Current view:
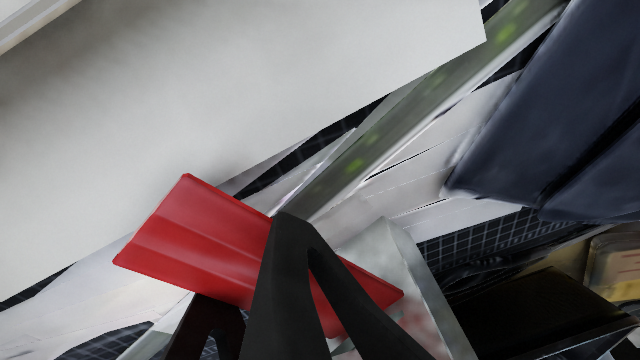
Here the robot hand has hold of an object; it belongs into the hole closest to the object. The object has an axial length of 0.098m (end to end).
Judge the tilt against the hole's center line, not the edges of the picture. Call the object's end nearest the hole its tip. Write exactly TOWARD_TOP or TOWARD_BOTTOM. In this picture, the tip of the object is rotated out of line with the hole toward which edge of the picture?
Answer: TOWARD_BOTTOM
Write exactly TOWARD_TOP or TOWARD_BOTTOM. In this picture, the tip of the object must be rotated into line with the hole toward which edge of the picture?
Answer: TOWARD_TOP
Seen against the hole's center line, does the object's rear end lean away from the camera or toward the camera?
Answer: Away
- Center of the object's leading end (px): (366, 317)
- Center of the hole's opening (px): (362, 336)
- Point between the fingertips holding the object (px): (251, 257)
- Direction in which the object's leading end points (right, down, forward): [0.72, 0.50, 0.49]
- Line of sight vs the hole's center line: 37 degrees
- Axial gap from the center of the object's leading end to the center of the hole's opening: 1 mm
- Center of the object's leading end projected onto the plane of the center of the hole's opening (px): (367, 317)
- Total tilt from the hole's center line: 7 degrees
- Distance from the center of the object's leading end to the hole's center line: 8 mm
